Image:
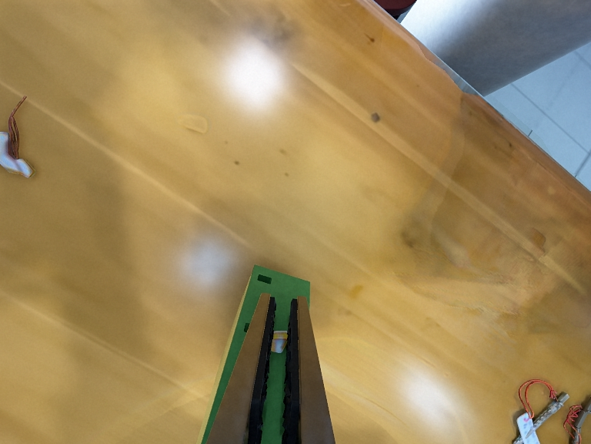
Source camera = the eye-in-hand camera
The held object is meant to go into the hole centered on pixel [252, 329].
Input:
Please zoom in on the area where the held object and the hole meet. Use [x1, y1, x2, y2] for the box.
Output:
[220, 290, 330, 400]
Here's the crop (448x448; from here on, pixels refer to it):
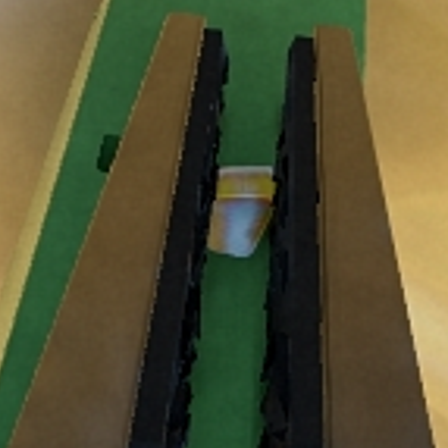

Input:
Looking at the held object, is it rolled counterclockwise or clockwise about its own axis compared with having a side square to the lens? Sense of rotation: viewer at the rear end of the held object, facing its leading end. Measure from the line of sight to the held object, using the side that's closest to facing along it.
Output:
Counterclockwise

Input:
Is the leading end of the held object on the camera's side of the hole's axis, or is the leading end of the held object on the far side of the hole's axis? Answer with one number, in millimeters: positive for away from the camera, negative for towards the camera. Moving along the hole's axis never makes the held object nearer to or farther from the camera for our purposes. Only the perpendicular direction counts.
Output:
-5

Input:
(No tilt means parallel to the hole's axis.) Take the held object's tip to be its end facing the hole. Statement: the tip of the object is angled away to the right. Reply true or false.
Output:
true

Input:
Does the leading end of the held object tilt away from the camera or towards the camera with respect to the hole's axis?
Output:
Away

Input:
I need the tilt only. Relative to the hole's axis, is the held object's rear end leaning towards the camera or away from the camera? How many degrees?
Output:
7° towards
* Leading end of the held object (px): (229, 245)
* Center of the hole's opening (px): (133, 160)
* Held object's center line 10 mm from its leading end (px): (242, 202)
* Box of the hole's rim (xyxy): [94, 132, 170, 188]
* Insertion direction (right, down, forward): [-0.34, 0.78, 0.53]
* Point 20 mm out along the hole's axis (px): (178, 59)
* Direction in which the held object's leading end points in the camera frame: [-0.19, 0.77, 0.61]
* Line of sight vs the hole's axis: 34°
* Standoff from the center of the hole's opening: 2 mm
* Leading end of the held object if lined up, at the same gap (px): (138, 149)
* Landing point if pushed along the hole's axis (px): (223, 255)
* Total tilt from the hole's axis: 10°
